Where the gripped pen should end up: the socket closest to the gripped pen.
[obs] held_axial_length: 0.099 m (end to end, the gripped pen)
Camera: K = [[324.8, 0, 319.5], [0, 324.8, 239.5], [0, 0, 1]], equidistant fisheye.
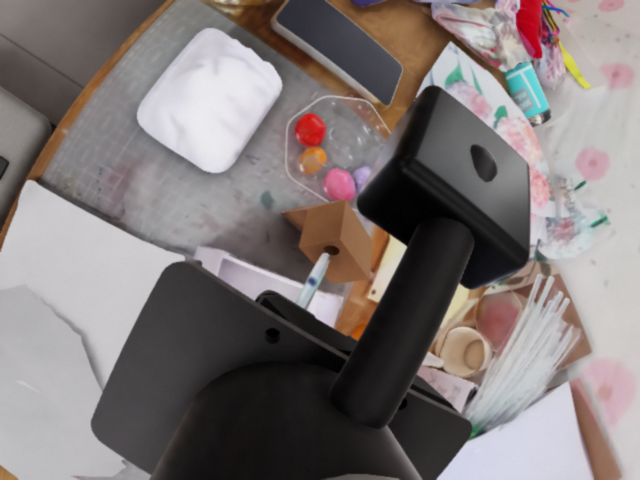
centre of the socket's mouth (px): [331, 250]
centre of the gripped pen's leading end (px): [327, 255]
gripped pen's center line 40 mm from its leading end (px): [302, 302]
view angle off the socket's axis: 55 degrees
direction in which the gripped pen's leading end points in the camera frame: [0.38, -0.69, 0.61]
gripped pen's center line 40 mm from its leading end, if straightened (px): [317, 308]
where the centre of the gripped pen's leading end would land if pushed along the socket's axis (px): [327, 252]
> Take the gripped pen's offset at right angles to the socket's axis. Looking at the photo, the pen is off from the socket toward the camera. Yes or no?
No
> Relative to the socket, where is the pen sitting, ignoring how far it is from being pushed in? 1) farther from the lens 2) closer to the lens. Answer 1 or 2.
1
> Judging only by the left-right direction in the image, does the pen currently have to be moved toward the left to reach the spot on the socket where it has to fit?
No
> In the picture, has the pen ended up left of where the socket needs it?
Yes
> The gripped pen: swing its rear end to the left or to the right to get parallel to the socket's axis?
right
